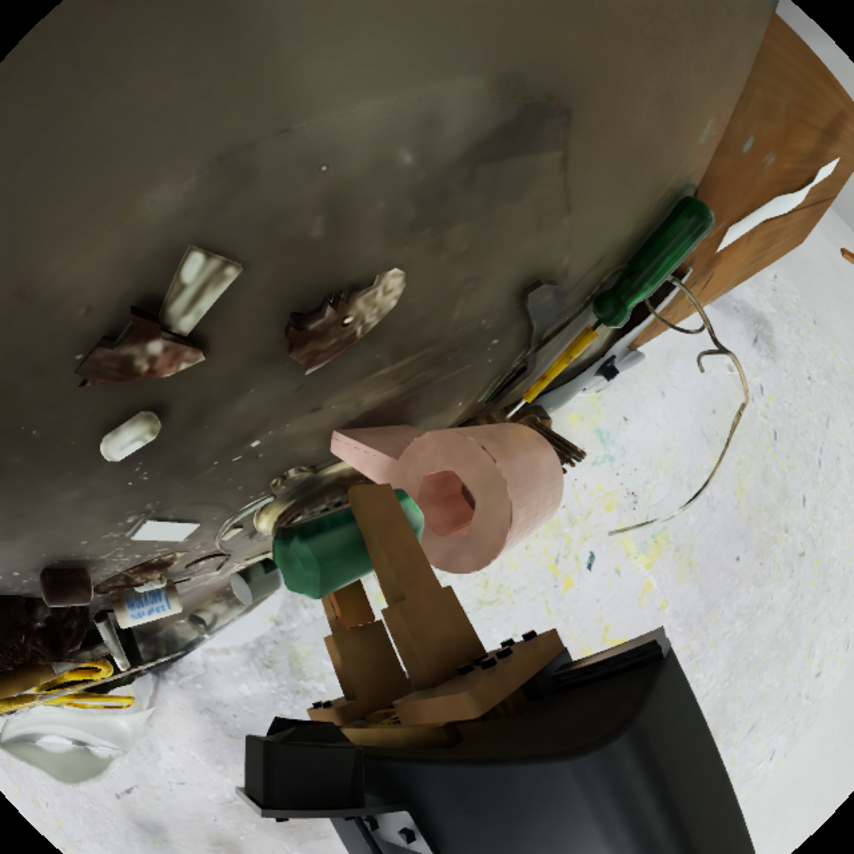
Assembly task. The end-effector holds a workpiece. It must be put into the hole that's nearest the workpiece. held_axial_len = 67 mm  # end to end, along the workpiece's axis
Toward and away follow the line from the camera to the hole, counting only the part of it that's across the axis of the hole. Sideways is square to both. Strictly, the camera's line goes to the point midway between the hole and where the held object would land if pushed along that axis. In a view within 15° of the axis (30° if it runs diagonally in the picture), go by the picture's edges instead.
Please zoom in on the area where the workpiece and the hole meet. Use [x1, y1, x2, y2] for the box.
[170, 380, 550, 760]
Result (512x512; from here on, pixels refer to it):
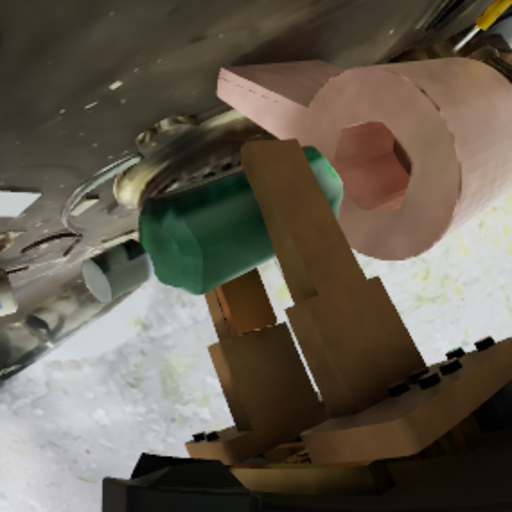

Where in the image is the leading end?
(315, 184)

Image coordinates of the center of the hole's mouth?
(370, 167)

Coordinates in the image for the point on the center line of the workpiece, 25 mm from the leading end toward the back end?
(247, 215)

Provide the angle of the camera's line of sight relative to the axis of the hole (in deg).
39

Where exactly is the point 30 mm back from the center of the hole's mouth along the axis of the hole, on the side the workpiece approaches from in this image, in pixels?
(303, 190)

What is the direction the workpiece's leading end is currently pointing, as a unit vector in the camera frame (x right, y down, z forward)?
[0.60, -0.13, 0.79]

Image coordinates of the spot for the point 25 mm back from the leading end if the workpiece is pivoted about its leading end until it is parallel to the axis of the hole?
(244, 207)

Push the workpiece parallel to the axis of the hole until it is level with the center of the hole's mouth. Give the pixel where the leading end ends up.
(376, 163)

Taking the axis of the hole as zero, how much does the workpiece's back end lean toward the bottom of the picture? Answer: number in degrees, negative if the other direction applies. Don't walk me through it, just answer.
4

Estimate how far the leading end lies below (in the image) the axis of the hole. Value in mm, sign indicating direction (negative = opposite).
-0.6

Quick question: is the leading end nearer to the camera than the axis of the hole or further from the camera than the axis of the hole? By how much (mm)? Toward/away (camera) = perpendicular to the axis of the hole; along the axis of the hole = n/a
2.6 mm nearer

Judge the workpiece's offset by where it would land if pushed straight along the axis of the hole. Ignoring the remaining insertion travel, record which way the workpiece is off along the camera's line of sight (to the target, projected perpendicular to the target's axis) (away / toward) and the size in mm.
Toward, 2.6 mm

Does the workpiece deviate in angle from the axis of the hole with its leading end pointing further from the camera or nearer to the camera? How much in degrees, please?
0°
